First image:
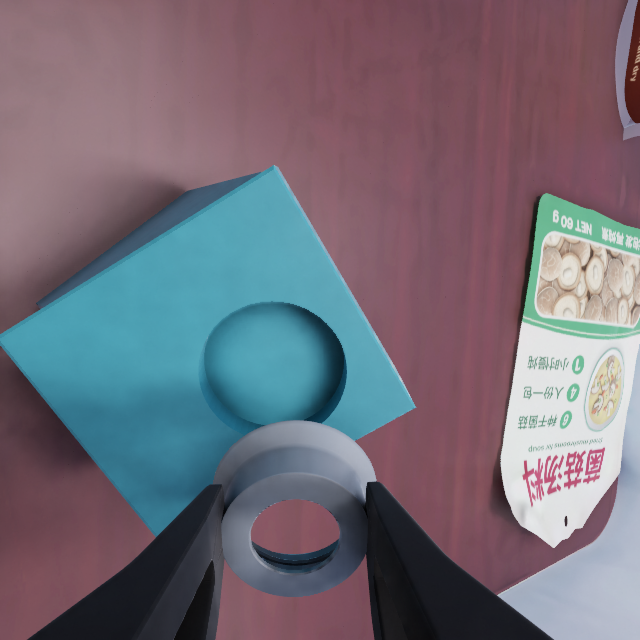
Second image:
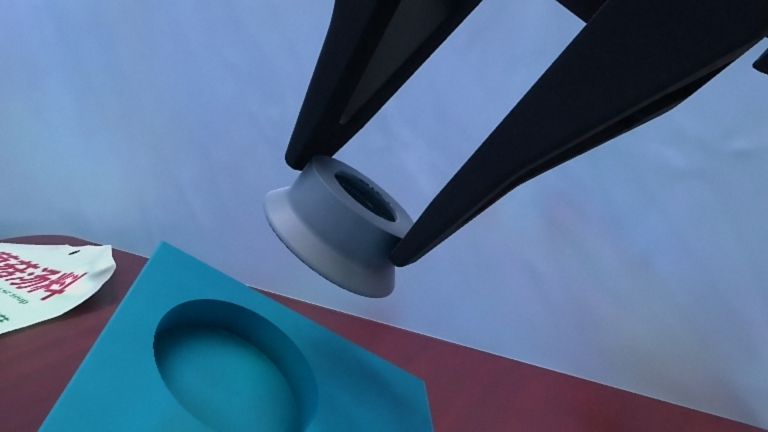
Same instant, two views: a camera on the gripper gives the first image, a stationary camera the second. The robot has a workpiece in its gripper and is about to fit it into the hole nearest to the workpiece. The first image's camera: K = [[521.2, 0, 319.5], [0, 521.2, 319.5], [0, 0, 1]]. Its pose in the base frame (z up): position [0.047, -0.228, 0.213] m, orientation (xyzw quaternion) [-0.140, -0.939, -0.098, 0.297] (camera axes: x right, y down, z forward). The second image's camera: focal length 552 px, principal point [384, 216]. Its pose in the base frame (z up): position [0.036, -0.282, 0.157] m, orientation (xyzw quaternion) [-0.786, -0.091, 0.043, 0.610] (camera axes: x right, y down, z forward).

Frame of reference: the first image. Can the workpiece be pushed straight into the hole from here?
No. Swing the workpiece's rear end 2° toward the camera, pivoting on its leading end. Shift the workpiece 7.2 mm left and 18.4 mm toward the camera. Then guide it straight in.
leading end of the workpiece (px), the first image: [295, 492]
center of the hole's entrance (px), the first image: [273, 373]
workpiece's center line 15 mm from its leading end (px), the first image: [295, 537]
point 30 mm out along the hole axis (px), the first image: [267, 423]
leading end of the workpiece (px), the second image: [330, 243]
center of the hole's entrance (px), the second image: [242, 364]
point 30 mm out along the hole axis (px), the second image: [315, 269]
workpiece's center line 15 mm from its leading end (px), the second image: [366, 195]
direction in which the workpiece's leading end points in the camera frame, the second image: [-0.60, 0.75, 0.27]
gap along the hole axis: 28.1 mm
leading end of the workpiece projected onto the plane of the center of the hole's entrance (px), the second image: [269, 322]
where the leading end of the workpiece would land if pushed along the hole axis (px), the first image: [295, 435]
